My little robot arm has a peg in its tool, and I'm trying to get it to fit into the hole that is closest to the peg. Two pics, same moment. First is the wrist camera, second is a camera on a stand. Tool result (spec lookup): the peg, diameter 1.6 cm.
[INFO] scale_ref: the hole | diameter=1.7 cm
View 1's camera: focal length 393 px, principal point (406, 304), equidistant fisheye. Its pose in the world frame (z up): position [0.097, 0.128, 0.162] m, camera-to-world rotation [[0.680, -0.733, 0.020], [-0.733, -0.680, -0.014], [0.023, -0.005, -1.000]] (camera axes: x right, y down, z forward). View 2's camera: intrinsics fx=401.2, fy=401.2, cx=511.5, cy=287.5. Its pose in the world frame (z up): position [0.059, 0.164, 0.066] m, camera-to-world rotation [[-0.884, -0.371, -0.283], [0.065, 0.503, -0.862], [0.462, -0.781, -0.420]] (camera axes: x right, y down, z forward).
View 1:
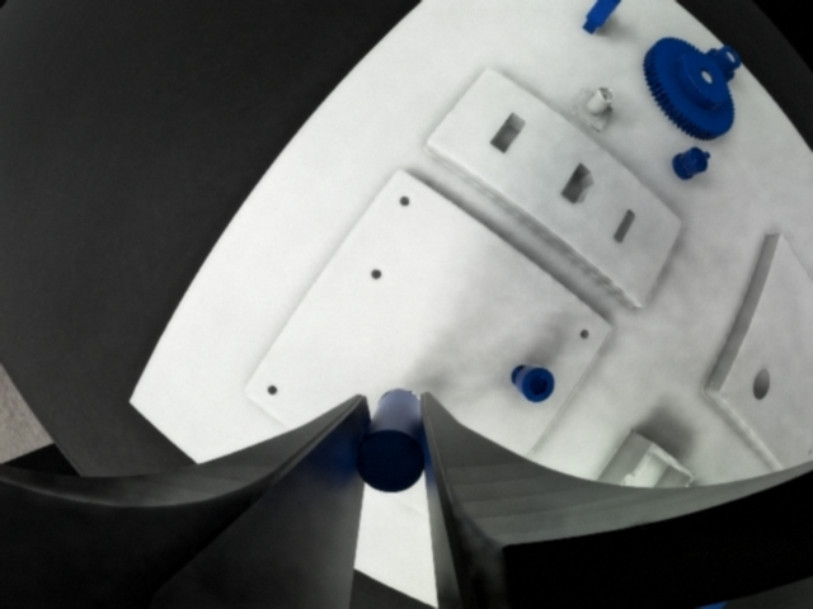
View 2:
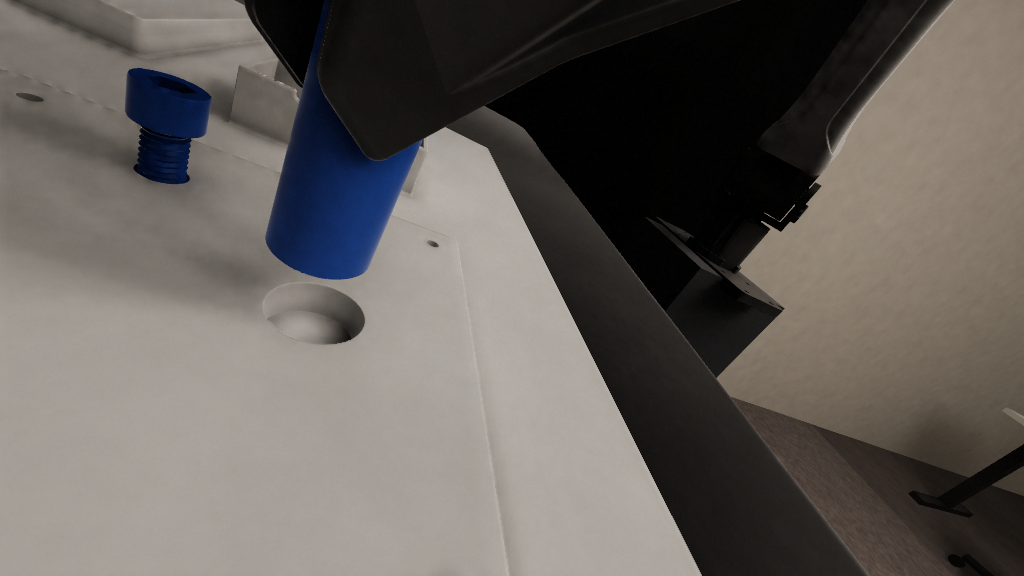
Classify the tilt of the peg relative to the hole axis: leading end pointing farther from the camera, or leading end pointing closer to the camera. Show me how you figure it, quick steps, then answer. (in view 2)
If it were straight, the peg would be seen about 59° from end-on
It's seen about 56° from end-on
Its rear end leans 59 - 56 = 3° closer to the camera, so its leading end points farther from the camera
Final answer: farther
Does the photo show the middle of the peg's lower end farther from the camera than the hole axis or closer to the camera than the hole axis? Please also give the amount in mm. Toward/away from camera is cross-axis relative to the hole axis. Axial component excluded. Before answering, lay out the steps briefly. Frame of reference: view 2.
View 2: leading end at (320, 249), hole at (317, 310)
View 1: leading end at (400, 411), hole at (400, 409)
Let g be the gap along the axis, d the offset away from view 2's camera, and s the offset to the right in view 2
s ≈ -2.5 mm
In view 2 it looks 9.8 mm out along the axis: 0.79 g + 0.62 d + 0.01 s = 9.8
In view 1 it looks 0.0 mm across the axis (right is positive): 0.82 d - 0.57 s = 0.0
Solving: g = 13.8 mm, d = -1.7 mm
Final answer: closer, 1.7 mm
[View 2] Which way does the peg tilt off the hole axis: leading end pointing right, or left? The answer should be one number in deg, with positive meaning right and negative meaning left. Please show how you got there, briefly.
Leading end at (320, 249)
10 mm back along its center line: (338, 198)
If it were straight, that would be at (337, 196)
The difference has a component of 1.0 px right
At about 7.2 px/mm, that's 1.0 / 7.2 = 0.1 mm
Its rear end leans asin(0.1 / 10) = 1° that way, so its leading end points left
Final answer: -1
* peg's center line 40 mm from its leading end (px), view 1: (392, 449)
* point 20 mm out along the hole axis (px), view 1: (400, 425)
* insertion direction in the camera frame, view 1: [-0.02, 0.01, 1.00]
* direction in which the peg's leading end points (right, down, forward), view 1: [0.03, 0.03, 1.00]
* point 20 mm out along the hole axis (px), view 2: (348, 219)
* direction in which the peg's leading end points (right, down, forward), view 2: [-0.49, 0.74, 0.46]
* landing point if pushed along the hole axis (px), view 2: (300, 313)
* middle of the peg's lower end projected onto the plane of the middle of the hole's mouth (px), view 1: (400, 402)
